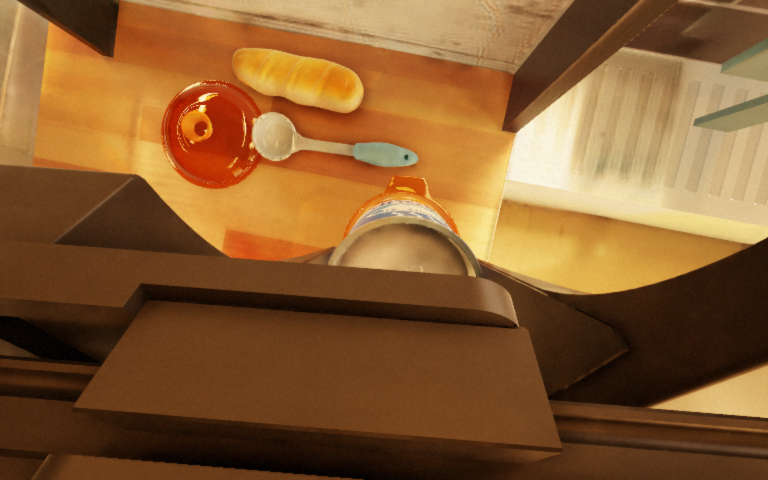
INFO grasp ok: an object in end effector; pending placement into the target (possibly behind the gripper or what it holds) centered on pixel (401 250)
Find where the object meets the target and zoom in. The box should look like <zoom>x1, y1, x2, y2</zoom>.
<zoom>310, 110, 530, 330</zoom>
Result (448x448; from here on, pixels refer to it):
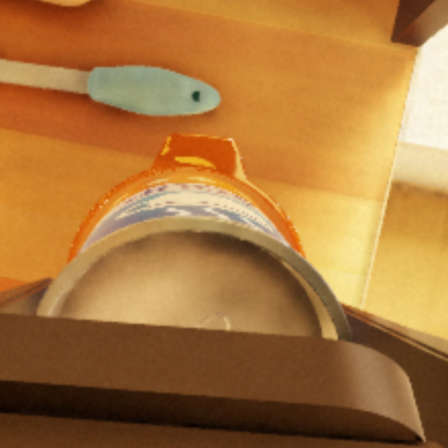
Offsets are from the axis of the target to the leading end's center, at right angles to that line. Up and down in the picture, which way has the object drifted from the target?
Up
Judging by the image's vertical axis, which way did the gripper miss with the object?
Up
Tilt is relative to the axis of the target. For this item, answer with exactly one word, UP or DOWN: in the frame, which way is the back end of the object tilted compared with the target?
DOWN
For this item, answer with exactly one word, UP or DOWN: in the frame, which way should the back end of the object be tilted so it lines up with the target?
UP
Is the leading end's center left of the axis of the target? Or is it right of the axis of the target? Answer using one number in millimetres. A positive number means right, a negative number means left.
-1
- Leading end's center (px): (183, 272)
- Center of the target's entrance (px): (185, 285)
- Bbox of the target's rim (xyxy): [70, 169, 302, 399]
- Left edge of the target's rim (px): (70, 285)
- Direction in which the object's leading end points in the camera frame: [0.04, -0.27, 0.96]
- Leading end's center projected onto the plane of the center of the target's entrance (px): (182, 270)
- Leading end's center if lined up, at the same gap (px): (186, 288)
